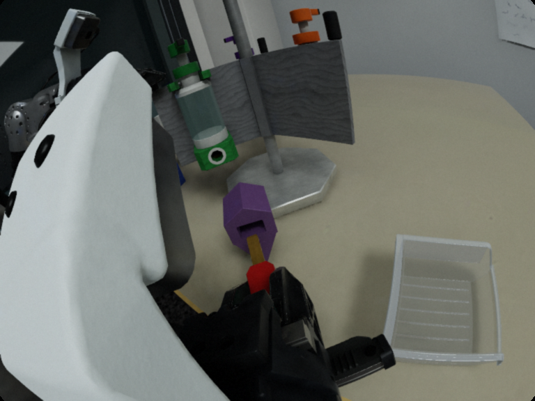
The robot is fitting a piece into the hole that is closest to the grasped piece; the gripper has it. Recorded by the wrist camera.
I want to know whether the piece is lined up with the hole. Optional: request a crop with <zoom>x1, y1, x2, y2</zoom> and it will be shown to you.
<zoom>160, 150, 310, 300</zoom>
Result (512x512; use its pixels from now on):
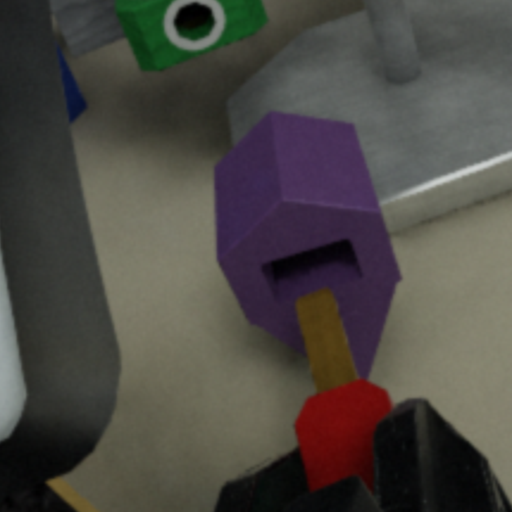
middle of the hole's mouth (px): (312, 271)
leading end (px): (313, 293)
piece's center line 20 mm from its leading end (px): (331, 363)
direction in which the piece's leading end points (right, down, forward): [-0.24, -0.64, 0.73]
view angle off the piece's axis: 51°
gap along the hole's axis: 15.1 mm
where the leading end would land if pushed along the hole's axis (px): (305, 252)
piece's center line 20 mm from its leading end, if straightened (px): (324, 357)
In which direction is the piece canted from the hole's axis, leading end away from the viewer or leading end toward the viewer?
toward
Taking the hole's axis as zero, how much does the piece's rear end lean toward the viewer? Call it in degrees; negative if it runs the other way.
-7
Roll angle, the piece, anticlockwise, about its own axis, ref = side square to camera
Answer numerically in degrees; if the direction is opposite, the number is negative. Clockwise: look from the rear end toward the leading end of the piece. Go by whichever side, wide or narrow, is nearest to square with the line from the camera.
10
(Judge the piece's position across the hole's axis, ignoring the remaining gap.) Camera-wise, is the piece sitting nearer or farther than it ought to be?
nearer
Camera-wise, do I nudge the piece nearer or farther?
farther
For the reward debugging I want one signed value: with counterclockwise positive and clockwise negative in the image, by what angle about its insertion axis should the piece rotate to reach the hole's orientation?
-4°
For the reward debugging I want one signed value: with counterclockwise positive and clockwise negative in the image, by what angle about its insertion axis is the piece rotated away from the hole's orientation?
4°
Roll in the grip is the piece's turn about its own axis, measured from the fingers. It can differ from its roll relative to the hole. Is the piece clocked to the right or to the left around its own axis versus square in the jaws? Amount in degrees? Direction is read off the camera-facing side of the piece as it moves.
7° right
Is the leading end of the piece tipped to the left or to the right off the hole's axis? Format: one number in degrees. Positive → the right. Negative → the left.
-3
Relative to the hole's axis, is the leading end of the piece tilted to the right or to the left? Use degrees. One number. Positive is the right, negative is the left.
-3
